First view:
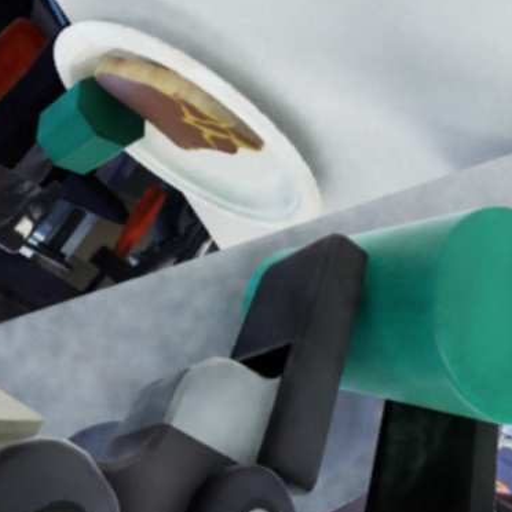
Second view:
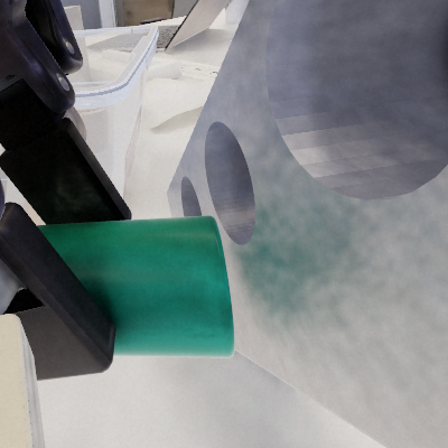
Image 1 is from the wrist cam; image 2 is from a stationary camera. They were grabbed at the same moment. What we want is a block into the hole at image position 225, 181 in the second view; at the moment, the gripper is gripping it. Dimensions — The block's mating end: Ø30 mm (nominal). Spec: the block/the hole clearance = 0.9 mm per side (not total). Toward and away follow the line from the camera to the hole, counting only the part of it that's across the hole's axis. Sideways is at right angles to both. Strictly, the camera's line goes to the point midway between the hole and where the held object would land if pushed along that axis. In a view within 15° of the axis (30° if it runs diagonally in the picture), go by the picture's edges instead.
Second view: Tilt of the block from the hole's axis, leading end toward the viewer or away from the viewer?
Toward
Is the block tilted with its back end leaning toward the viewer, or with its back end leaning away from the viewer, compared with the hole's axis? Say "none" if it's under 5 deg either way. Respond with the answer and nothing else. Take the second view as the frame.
Away
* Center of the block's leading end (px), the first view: (299, 311)
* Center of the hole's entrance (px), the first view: (313, 407)
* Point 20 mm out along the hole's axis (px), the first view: (344, 418)
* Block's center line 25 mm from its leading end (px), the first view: (362, 312)
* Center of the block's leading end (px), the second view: (222, 280)
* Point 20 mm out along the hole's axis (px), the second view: (150, 193)
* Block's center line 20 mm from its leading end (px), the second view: (139, 281)
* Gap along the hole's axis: 6.5 mm
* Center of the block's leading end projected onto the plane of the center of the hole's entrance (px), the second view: (249, 275)
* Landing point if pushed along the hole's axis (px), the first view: (292, 312)
